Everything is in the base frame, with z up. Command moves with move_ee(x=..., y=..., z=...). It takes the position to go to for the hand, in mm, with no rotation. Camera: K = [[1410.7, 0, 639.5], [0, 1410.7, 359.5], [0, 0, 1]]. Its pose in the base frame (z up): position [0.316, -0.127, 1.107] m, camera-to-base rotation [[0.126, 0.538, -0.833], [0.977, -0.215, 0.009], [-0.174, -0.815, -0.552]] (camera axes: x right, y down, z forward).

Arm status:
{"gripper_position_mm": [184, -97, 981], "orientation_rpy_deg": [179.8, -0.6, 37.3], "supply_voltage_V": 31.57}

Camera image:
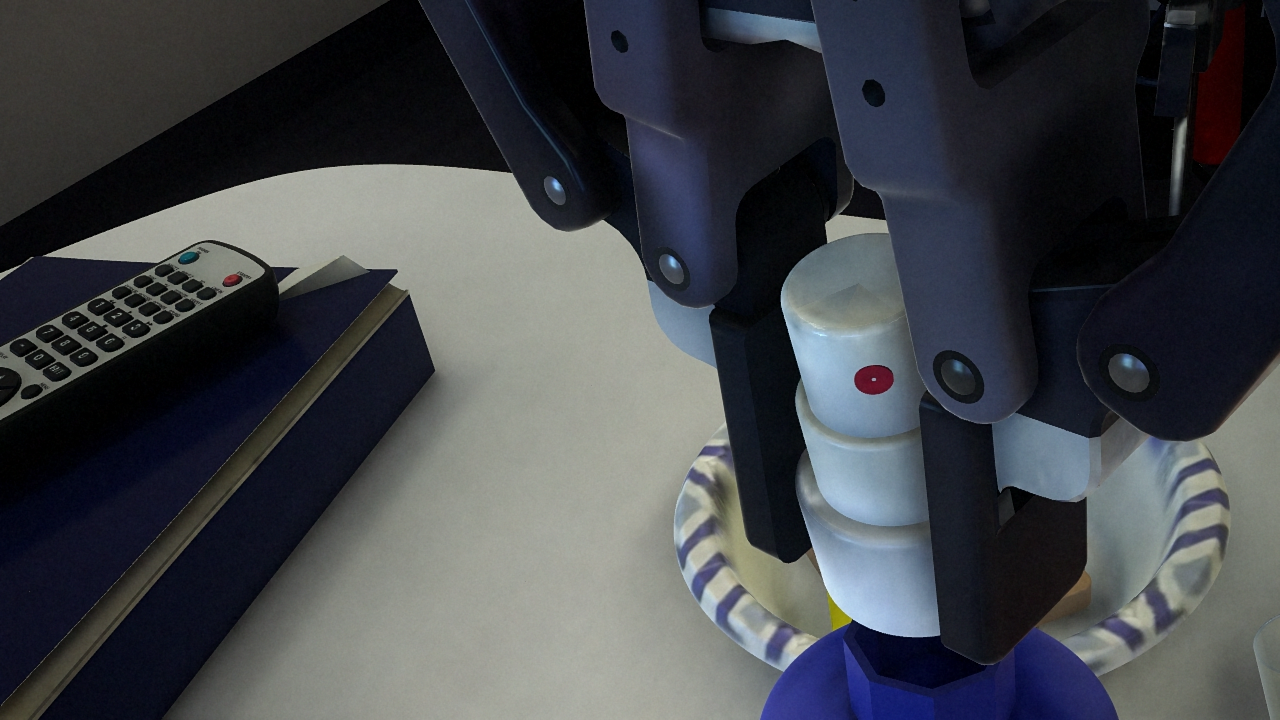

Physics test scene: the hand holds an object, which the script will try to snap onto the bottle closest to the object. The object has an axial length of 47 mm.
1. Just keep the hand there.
move_ee(x=184, y=-97, z=981)

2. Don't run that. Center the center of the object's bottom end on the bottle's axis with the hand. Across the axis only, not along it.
move_ee(x=185, y=-98, z=981)
